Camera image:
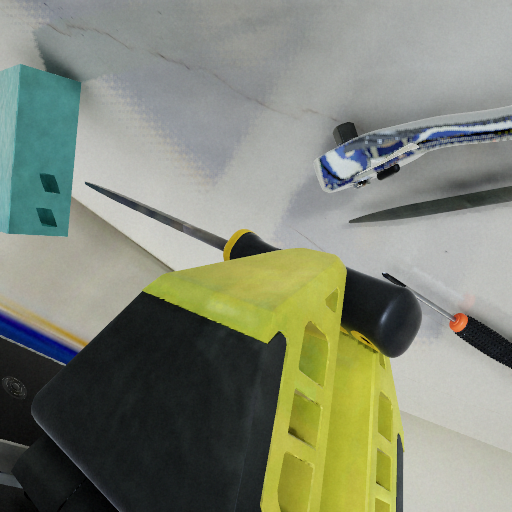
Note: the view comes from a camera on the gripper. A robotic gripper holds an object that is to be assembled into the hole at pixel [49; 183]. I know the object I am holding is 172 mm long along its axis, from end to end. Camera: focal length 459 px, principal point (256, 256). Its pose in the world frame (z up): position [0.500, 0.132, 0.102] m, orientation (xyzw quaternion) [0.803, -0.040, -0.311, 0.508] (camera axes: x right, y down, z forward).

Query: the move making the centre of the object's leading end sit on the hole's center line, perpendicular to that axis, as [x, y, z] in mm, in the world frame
[-1.0, 4.8, 5.5]

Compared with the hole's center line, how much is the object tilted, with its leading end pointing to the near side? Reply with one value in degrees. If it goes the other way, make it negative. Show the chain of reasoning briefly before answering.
If it were straight, the object would be seen about 26° from end-on
It's seen about 25° from end-on
Its rear end leans 26 - 25 = 1° to the near side, so its leading end points to the far side
Answer: -1

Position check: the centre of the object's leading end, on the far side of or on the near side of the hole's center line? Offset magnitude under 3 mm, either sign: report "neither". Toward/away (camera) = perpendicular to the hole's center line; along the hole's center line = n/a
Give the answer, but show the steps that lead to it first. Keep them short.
Leading end at (85, 182), hole at (49, 183)
Gap along the axis ≈ 24.6 mm
Pushed straight in, it lands at (63, 180)
Its miss has a component of 14.1 px to the far side
Scale that way ≈ 2.0 px/mm
Offset = 14.1 / 2.0 = 7.0 mm
Answer: far side

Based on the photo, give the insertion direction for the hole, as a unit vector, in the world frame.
[-0.98, -0.20, 0.00]

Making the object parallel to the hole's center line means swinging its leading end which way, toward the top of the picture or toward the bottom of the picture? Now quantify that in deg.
down, 9°

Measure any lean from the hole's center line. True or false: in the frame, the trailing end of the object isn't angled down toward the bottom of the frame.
False

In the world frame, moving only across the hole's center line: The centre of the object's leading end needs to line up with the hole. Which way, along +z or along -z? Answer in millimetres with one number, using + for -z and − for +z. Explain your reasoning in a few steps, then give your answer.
Move toward the bottom of the picture ≈ 2.0 mm, along [0.11, -0.53, 0.84]
Move to the far side ≈ -7.1 mm, along [0.16, -0.82, -0.54]
z: 2.0 × 0.84 + -7.1 × -0.54 = 5.5 mm
Answer: -5.5
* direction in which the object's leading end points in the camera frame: [-0.67, -0.30, 0.68]
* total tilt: 9°
